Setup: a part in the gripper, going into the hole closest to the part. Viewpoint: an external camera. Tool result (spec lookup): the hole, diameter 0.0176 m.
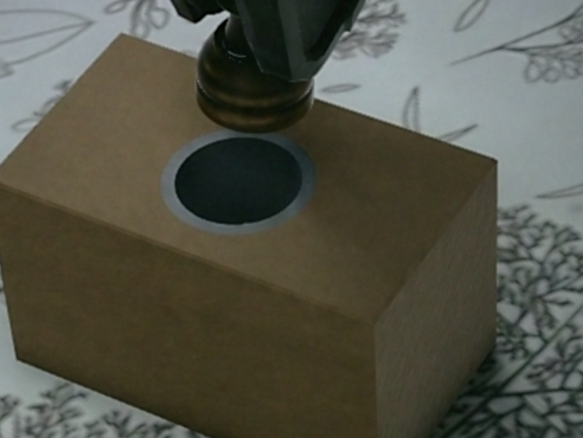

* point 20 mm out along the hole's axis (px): (228, 68)
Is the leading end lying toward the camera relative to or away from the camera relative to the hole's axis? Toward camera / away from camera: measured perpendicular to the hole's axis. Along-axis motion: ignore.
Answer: away
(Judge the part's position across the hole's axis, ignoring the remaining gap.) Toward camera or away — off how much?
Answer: 7.5 mm away from the camera.
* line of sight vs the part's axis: 49 deg
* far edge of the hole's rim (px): (235, 137)
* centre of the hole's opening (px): (238, 180)
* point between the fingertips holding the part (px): (224, 53)
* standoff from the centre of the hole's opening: 8.6 mm
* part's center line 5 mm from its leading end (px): (255, 67)
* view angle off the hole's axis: 47 deg
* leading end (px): (254, 95)
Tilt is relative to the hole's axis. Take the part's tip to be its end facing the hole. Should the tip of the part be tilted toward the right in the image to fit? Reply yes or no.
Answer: yes
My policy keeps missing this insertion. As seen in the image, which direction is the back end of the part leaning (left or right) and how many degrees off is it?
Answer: Right, 5 degrees
